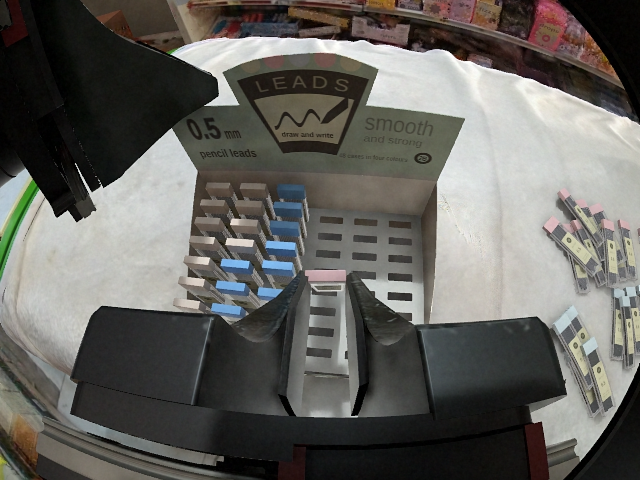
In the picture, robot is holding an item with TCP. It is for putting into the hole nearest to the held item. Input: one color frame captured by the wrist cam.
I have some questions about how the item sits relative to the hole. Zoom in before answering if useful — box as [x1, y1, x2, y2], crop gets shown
[280, 230, 380, 330]
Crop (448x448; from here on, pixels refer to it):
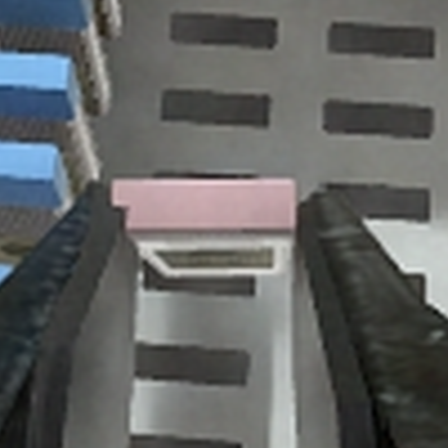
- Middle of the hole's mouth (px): (199, 276)
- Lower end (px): (225, 257)
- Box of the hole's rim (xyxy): [139, 253, 258, 299]
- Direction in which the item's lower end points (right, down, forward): [0.06, 0.22, 0.97]
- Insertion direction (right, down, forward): [0.05, 0.44, 0.90]
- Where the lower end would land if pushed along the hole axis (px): (226, 273)

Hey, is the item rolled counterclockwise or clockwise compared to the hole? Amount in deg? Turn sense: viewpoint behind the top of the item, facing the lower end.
Counterclockwise, 5 degrees

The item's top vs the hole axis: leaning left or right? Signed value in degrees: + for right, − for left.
-2

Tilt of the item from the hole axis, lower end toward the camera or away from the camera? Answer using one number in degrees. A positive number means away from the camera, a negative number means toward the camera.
13

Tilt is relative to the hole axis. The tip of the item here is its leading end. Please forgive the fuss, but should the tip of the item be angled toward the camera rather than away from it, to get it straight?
Yes

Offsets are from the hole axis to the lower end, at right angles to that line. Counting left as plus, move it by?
4.1 mm

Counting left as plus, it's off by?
-4.1 mm
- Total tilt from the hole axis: 13 degrees
